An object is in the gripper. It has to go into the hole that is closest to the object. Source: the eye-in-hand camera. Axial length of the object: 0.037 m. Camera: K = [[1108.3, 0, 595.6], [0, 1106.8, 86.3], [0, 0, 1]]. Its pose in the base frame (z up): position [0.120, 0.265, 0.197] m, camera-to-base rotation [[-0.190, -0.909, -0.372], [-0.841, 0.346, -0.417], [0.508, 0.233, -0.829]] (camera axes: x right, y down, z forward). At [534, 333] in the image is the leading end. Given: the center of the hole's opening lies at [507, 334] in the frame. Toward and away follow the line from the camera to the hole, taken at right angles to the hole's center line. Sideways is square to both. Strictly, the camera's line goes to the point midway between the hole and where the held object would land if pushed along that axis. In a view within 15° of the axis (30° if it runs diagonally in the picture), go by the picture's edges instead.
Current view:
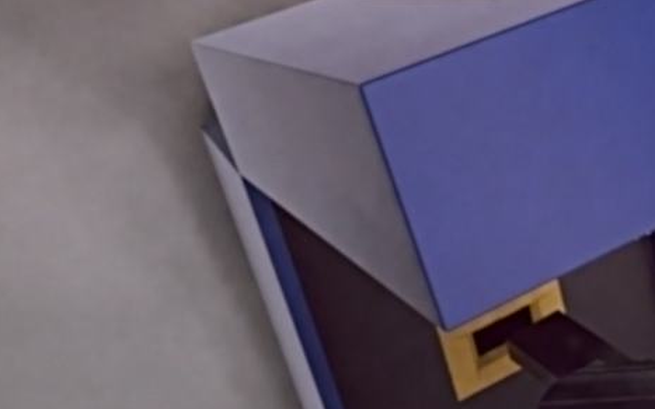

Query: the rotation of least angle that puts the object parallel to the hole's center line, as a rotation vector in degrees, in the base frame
[-5, 0, 0]
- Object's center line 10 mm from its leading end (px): [565, 355]
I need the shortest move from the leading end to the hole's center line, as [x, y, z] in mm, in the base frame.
[-9.9, -1.3, 0.0]
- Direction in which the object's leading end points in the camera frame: [-0.58, -0.19, 0.79]
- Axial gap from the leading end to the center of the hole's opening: 0.0182 m
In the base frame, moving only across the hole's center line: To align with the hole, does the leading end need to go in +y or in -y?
-y
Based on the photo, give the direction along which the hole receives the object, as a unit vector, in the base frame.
[0.00, 0.00, -1.00]
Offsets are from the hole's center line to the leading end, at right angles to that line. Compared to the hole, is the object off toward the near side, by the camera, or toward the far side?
Toward the near side, 9.4 mm.
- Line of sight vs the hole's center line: 37 deg
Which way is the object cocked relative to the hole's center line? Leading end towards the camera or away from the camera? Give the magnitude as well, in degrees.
2 deg towards
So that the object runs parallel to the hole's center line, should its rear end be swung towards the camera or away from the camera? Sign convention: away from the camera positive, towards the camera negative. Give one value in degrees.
-2
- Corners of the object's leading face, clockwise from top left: [504, 338], [557, 309], [562, 329], [509, 359]
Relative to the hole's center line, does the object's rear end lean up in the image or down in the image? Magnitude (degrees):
5 deg up
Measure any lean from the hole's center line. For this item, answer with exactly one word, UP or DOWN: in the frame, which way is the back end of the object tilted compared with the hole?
UP
